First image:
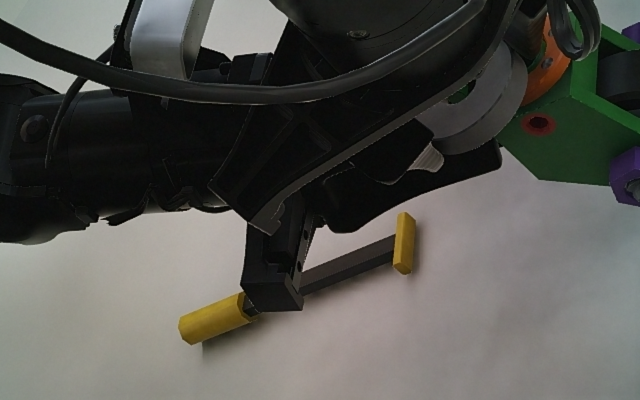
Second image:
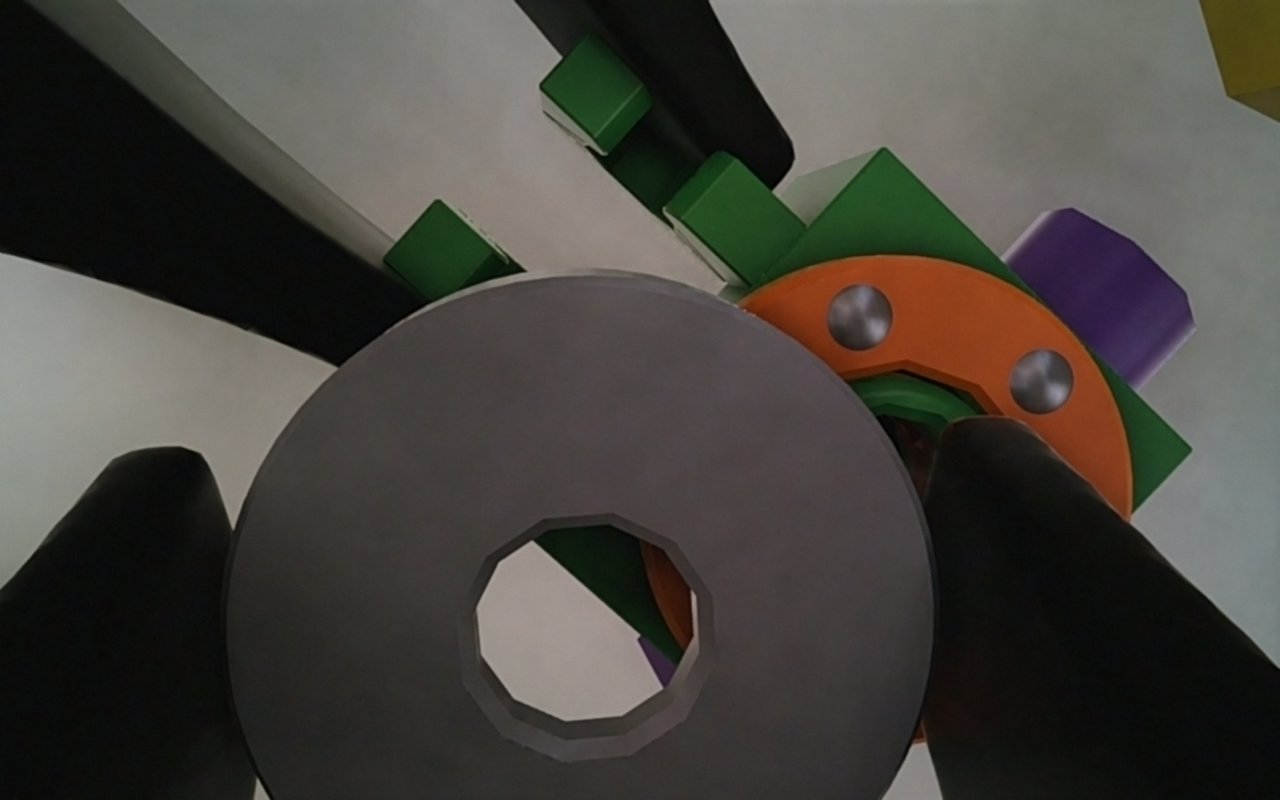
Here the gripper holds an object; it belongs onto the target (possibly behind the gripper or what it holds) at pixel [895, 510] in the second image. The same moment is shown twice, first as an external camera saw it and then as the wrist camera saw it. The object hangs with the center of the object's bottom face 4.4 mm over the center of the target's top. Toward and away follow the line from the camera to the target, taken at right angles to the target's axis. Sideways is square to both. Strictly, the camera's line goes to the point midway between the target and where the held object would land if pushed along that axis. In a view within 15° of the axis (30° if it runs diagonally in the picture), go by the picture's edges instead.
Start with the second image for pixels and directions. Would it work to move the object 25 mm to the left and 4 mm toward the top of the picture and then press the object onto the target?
Not yet. That move goes the wrong way. Tilt the object's back end 3° toward the top of the picture, pivoting on its leading end. Move the object 25 mm to the right and 4 mm toward the top of the picture. Then push it straight on.
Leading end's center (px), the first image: (474, 102)
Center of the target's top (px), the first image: (519, 55)
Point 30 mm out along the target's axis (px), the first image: (471, 6)
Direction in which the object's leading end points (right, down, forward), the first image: [0.64, 0.52, 0.57]
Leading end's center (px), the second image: (583, 587)
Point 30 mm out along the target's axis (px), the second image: (1056, 628)
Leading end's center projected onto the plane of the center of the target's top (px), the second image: (582, 571)
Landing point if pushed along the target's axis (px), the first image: (481, 108)

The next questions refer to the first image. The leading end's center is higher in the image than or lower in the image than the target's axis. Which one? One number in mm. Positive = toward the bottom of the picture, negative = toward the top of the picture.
24

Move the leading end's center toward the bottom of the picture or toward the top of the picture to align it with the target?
Up
